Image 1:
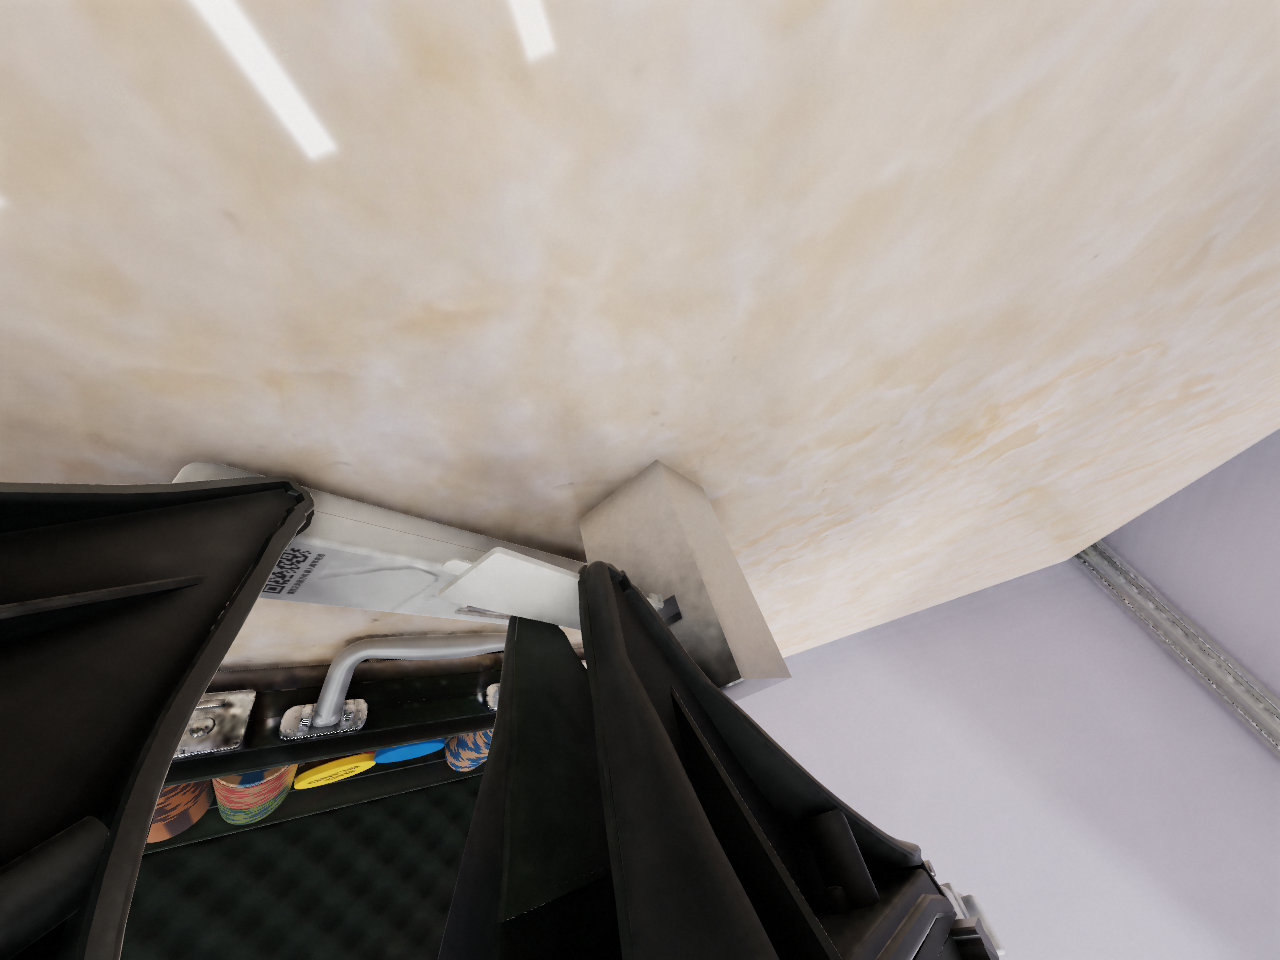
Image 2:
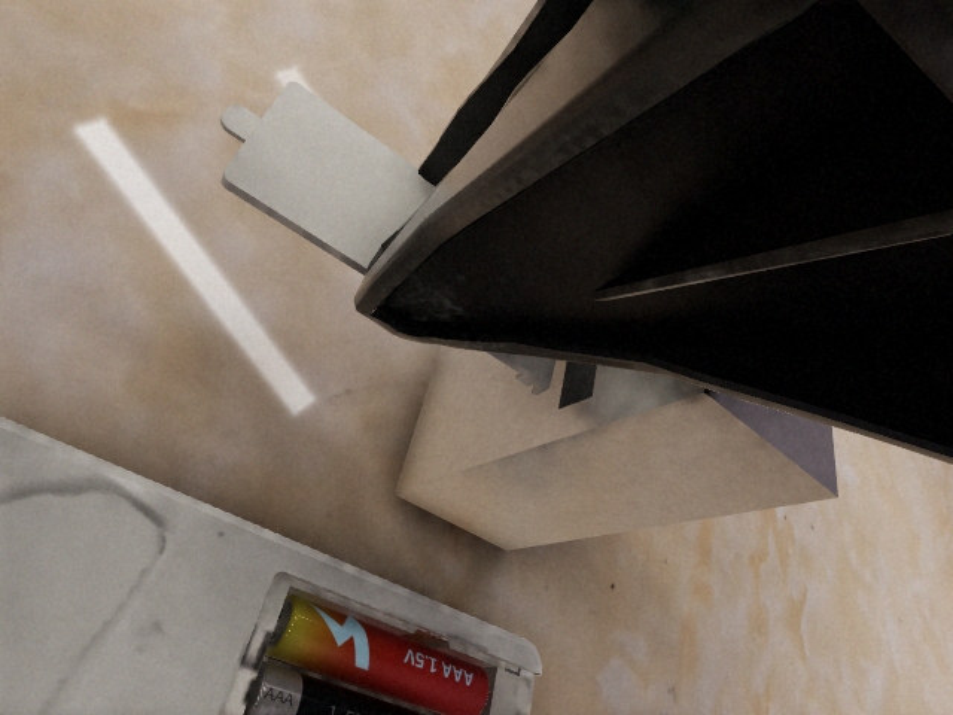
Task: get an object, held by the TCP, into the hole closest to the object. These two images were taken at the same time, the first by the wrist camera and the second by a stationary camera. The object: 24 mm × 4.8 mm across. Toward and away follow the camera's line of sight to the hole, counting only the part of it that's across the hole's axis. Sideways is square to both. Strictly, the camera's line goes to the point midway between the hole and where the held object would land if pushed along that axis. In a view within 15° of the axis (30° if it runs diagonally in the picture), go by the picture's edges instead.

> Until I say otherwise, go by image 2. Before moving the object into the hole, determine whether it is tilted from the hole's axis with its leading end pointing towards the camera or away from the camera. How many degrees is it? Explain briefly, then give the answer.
If it were straight, the object would be seen about 60° from end-on
It's seen about 64° from end-on
Its back end leans 64 - 60 = 4° away from the camera, so its leading end points towards the camera
=> 4° towards
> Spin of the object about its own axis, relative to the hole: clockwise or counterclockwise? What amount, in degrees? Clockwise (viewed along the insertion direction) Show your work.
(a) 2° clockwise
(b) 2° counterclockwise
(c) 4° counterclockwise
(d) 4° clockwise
Across its leading end, its midline runs from (545, 392) to (570, 288)
Matched to the hole, that would run from (546, 391) to (569, 289)
So it's rolled about 2° clockwise
=> a
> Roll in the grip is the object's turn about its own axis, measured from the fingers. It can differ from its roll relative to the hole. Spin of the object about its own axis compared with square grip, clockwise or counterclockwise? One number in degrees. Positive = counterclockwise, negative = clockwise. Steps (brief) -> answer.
Across its leading end, its midline runs from (545, 392) to (570, 288)
Square in the fingers, that would run from (545, 391) to (570, 289)
So it's rolled about 1° clockwise
=> -1
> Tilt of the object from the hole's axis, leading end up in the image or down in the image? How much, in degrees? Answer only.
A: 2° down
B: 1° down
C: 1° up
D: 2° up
D
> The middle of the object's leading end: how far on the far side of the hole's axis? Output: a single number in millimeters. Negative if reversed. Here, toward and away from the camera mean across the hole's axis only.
1.4
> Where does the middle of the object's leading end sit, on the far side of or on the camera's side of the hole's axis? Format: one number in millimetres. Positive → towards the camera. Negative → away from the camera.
-1.4
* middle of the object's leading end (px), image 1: (635, 616)
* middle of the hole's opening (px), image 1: (647, 624)
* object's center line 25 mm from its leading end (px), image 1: (579, 600)
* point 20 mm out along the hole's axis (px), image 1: (605, 618)
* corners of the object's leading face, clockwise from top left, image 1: (608, 623), (661, 594), (665, 608), (610, 637)
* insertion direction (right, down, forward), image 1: [0.63, 0.33, 0.70]
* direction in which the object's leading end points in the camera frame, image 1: [0.63, 0.41, 0.66]
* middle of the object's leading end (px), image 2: (558, 337)
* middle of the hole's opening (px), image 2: (585, 340)
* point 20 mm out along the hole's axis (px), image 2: (504, 280)
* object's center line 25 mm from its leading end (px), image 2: (447, 263)
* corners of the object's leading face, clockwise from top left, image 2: (562, 293), (578, 283), (553, 388), (536, 396)
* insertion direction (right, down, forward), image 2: [0.75, 0.50, 0.43]
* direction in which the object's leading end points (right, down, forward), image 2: [0.80, 0.49, 0.35]
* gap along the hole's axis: 4.0 mm
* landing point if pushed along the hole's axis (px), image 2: (573, 348)
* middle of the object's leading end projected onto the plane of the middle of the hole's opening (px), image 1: (643, 617)
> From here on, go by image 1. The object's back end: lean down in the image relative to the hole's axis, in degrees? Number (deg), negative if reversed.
-5
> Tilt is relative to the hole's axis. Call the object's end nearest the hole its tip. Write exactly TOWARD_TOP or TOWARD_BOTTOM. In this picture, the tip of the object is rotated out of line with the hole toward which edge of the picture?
TOWARD_BOTTOM
